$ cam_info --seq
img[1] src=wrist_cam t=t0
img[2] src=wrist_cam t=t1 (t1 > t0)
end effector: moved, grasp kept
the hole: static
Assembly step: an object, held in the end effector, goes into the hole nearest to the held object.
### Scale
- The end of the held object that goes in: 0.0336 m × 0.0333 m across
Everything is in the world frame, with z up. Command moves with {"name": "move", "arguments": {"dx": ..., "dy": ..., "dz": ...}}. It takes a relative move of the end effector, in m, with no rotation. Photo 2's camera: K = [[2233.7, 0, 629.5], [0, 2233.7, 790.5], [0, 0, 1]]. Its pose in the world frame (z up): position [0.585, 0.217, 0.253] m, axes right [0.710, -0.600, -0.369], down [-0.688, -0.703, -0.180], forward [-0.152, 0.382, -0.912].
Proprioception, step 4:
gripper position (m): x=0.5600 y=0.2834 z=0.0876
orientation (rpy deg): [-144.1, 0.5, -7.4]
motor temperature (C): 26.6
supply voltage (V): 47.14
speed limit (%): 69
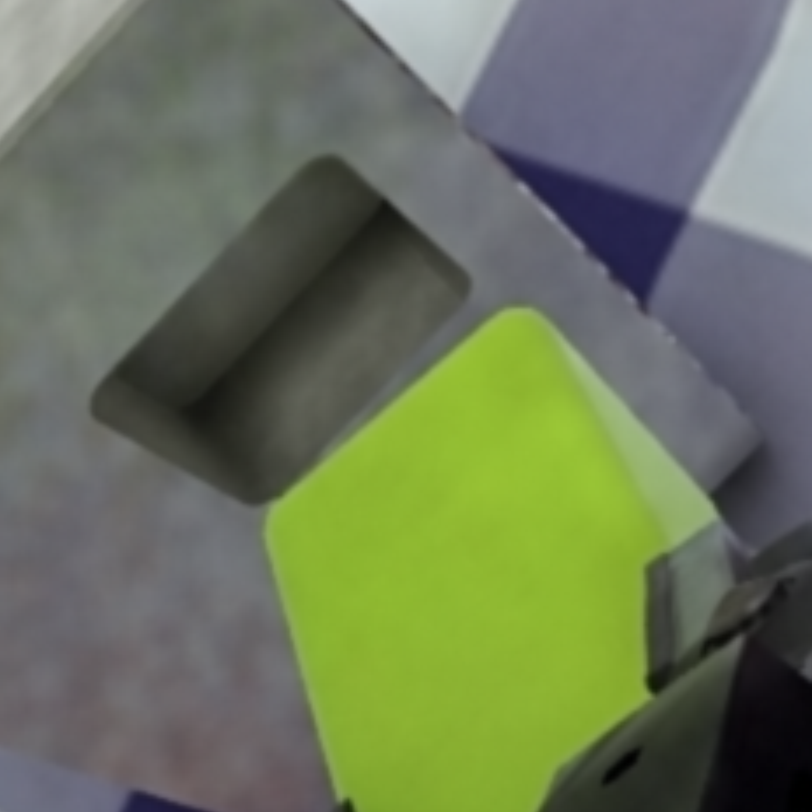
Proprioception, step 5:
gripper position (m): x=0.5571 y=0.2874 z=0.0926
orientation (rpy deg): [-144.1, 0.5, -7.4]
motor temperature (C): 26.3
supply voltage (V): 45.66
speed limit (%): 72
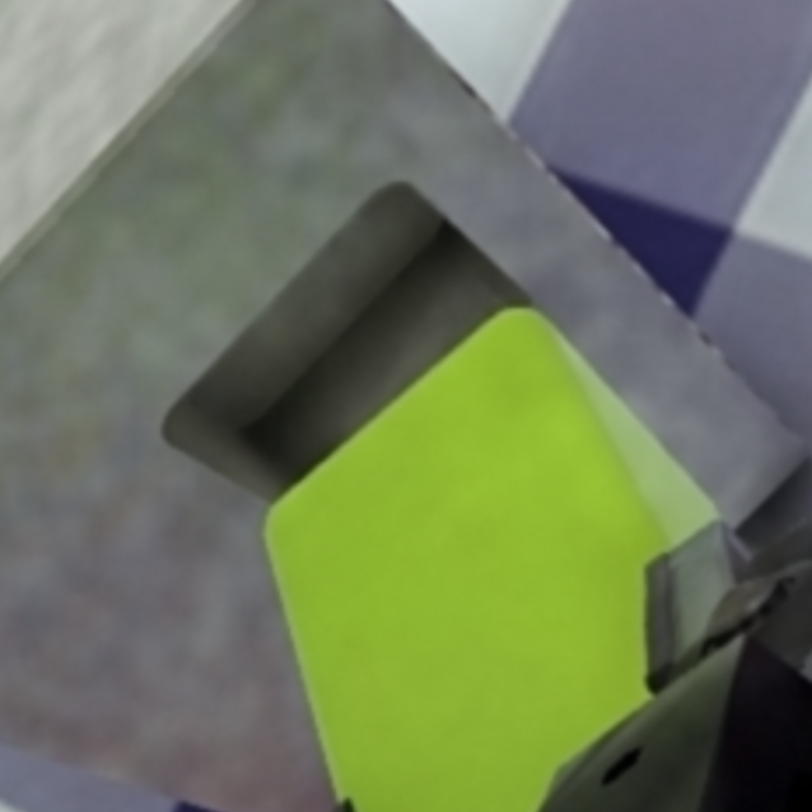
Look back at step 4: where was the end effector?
x=0.5600 y=0.2834 z=0.0876
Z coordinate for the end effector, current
0.0926 m
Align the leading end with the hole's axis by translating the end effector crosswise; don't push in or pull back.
{"name": "move", "arguments": {"dx": -0.0009, "dy": 0.0000, "dz": -0.0024}}
